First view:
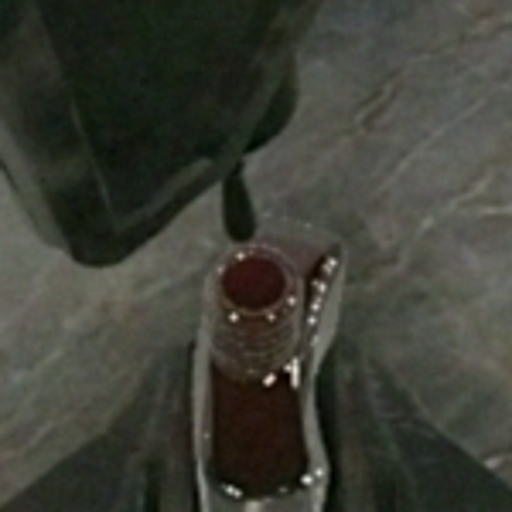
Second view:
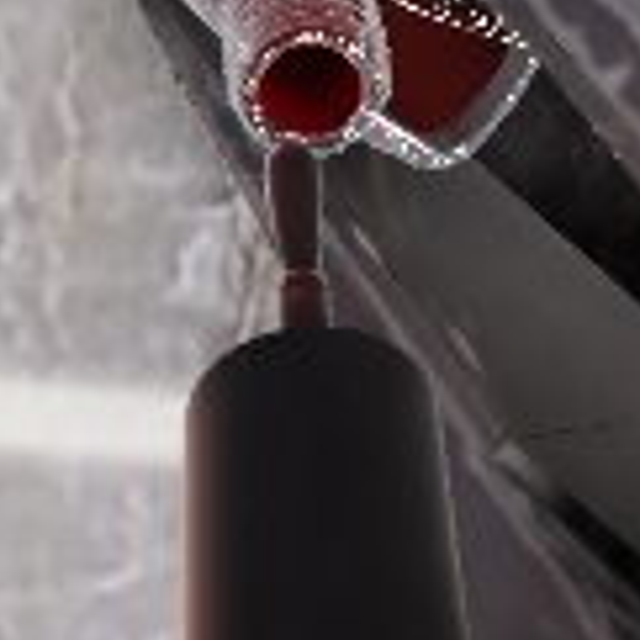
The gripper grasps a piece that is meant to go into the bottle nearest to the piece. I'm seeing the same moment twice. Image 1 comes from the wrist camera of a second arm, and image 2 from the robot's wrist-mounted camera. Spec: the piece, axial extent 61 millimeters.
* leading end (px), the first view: x=242, y=232
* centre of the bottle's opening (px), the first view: x=253, y=282
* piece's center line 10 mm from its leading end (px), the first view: x=232, y=182
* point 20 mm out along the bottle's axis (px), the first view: x=249, y=178
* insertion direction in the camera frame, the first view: [0.02, 0.47, 0.88]
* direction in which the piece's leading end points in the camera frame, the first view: [0.09, 0.41, 0.91]
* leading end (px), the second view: x=292, y=159
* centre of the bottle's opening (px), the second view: x=310, y=91
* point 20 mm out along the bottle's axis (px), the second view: x=322, y=254
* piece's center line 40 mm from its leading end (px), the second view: x=320, y=628
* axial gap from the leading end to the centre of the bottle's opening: 9 mm
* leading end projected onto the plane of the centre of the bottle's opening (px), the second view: x=287, y=92
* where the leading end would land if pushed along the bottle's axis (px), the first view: x=244, y=274

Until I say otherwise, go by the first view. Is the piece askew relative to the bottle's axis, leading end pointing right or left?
right

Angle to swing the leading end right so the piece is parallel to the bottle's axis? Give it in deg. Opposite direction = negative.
-4

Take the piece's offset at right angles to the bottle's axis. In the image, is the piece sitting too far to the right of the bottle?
No

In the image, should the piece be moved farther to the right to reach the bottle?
Yes

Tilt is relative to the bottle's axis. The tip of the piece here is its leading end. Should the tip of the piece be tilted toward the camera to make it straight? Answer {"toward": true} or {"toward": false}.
{"toward": true}

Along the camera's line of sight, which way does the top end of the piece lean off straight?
Toward the camera

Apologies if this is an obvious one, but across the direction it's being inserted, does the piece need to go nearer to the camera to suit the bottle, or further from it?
nearer

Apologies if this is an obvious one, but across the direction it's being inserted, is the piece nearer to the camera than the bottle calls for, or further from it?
further
